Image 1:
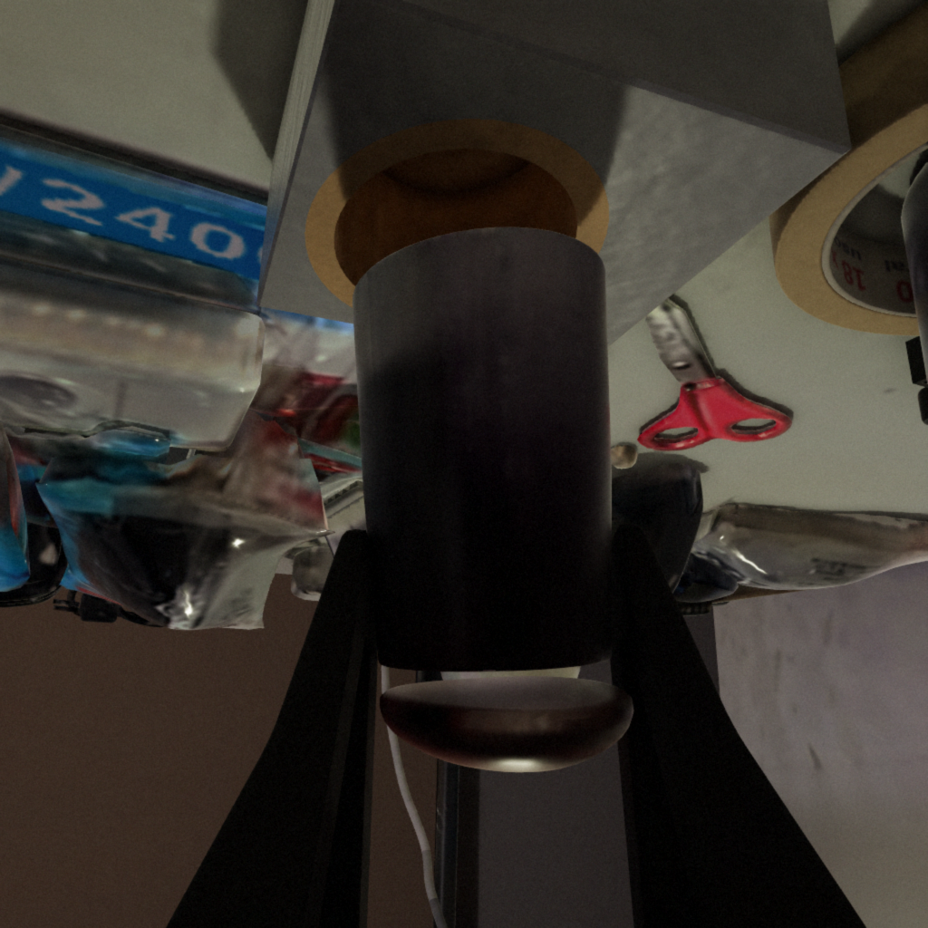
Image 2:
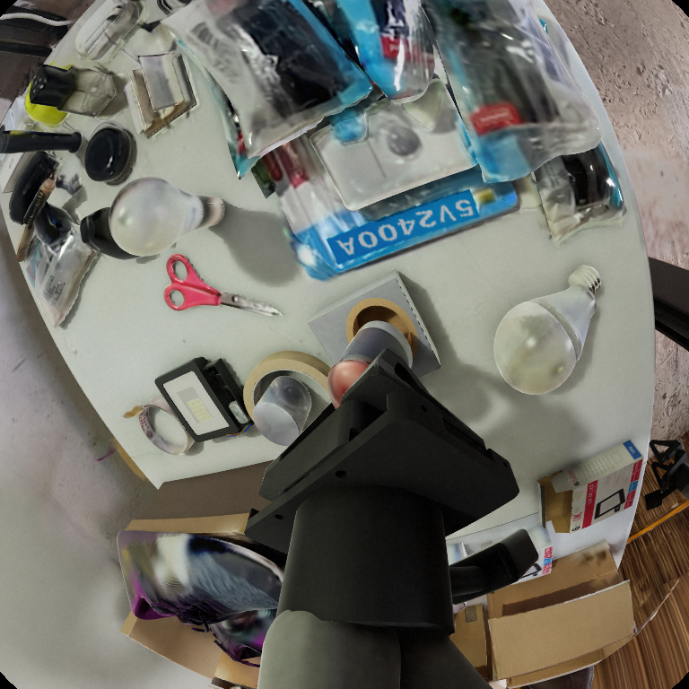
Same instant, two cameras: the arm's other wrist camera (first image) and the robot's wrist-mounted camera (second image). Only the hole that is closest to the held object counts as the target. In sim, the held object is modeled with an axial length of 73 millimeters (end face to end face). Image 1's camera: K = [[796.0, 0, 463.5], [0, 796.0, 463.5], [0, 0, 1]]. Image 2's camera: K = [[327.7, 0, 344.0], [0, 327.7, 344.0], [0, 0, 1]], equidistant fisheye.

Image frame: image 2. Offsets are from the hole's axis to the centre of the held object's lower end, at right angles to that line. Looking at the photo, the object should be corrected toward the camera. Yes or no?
Yes
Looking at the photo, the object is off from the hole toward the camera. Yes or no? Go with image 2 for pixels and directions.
No
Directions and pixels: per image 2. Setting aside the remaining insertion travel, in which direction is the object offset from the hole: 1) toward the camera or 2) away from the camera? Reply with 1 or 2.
2
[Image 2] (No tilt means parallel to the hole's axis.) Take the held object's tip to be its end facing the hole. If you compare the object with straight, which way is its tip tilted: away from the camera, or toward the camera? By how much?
Away from the camera, 3 degrees
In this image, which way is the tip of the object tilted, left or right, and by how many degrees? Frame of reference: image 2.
Right, 9 degrees
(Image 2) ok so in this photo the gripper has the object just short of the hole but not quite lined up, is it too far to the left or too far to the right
too far to the right
